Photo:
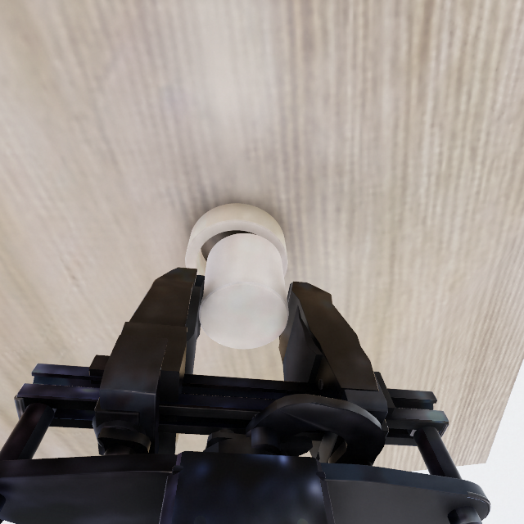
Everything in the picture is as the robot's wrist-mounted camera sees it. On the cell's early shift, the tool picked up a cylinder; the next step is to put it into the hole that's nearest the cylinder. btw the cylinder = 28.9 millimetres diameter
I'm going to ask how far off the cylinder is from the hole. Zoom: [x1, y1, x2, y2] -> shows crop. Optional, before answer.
[150, 150, 310, 310]
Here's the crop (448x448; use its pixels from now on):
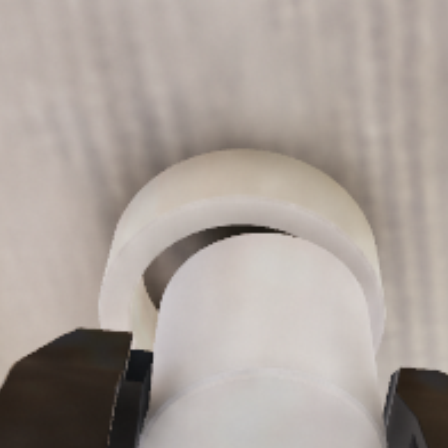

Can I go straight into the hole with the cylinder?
Not yet. Shift the cylinder 3.0 mm left and 3.1 mm away from the camera. Then slide it straight in.
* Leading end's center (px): (264, 323)
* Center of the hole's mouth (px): (242, 323)
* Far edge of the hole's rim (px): (241, 410)
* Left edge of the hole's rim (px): (129, 321)
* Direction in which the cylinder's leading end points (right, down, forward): [-0.03, -0.55, 0.83]
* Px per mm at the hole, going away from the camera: 5.7
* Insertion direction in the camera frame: [-0.03, -0.56, 0.82]

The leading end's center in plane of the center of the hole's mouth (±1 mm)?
No
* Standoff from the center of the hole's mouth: 4.3 mm
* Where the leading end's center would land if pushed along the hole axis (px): (264, 306)
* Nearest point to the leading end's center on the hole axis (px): (242, 341)
